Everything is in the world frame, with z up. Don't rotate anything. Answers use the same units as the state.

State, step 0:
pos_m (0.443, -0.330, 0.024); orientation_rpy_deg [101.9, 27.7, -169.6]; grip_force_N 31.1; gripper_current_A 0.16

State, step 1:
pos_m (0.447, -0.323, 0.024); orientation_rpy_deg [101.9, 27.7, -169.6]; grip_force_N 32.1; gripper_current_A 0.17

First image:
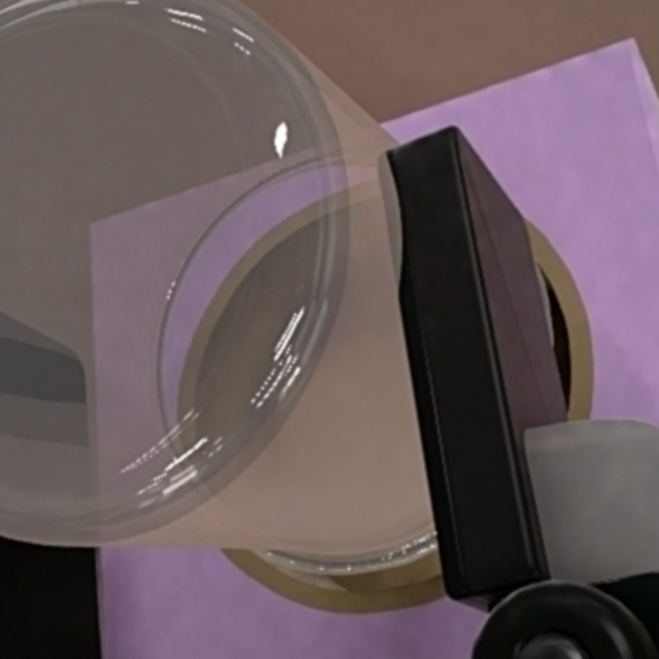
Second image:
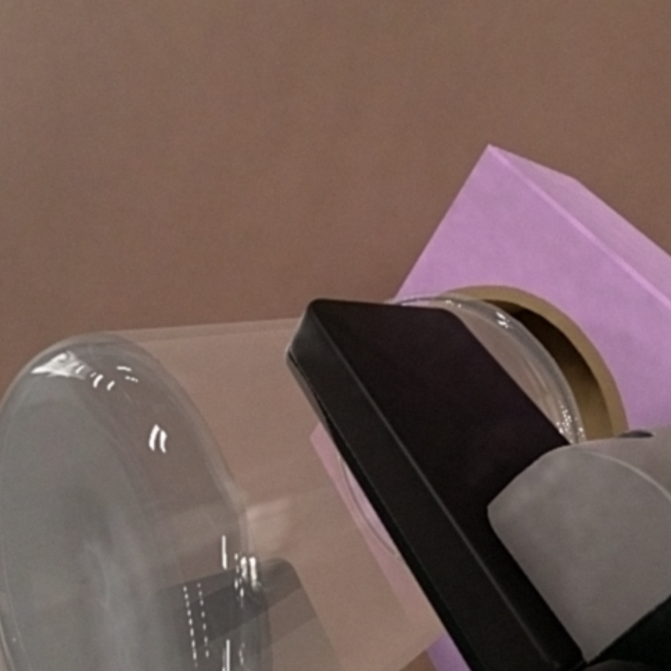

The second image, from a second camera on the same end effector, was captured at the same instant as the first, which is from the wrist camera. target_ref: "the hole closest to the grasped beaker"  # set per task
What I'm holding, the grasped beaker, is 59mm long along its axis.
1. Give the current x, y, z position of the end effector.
(0.447, -0.323, 0.024)
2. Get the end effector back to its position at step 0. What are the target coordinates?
(0.443, -0.330, 0.024)
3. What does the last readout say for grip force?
32.1 N
